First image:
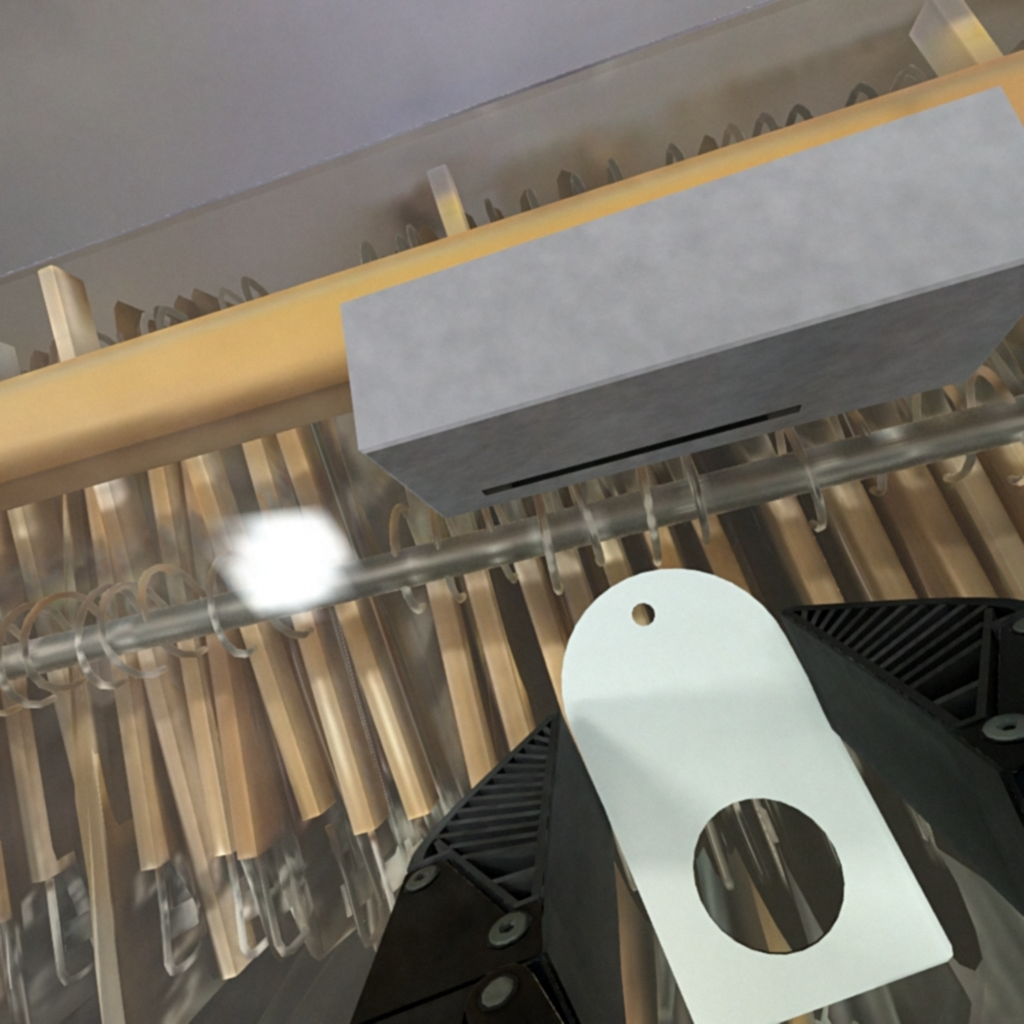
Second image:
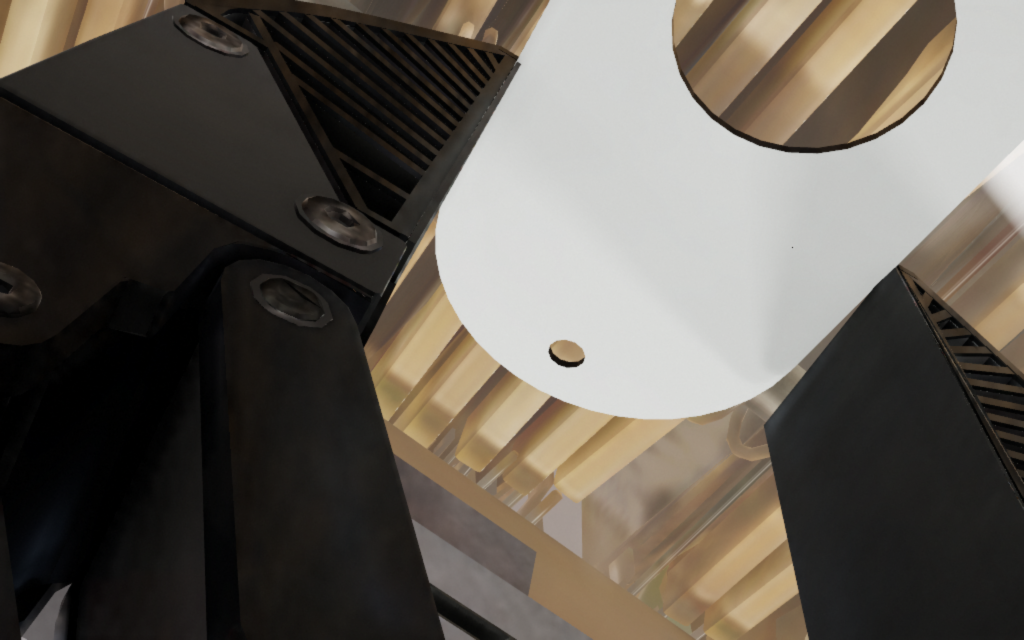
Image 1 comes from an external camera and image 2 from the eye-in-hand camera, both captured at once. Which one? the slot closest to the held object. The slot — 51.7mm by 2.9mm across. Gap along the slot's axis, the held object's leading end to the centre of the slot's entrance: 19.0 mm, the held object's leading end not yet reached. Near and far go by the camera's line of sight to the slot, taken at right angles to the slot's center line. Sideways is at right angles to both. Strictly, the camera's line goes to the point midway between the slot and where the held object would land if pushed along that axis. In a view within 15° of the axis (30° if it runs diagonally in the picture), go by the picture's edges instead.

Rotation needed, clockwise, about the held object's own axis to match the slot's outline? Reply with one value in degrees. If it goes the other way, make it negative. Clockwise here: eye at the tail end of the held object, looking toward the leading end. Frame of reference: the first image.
0
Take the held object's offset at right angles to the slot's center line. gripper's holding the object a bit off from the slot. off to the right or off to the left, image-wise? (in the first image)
to the left
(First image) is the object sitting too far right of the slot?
no
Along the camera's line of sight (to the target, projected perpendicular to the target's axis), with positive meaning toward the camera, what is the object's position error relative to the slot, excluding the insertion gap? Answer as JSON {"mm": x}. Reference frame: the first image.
{"mm": -26.6}
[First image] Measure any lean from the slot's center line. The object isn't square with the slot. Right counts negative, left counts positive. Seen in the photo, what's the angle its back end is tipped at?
-11°
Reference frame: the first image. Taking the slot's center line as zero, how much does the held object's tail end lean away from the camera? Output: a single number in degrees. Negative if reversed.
3
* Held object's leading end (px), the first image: (626, 579)
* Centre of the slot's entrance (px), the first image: (635, 452)
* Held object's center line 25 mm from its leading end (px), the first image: (676, 683)
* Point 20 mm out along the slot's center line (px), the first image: (661, 548)
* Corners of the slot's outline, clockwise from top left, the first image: (509, 483), (769, 413), (767, 419), (512, 488)
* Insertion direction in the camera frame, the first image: [-0.19, -0.93, 0.32]
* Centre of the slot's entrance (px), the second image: (358, 549)
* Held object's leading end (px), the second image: (540, 387)
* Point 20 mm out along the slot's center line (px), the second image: (434, 496)
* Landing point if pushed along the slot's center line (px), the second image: (468, 439)
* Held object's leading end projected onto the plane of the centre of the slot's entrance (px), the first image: (607, 501)
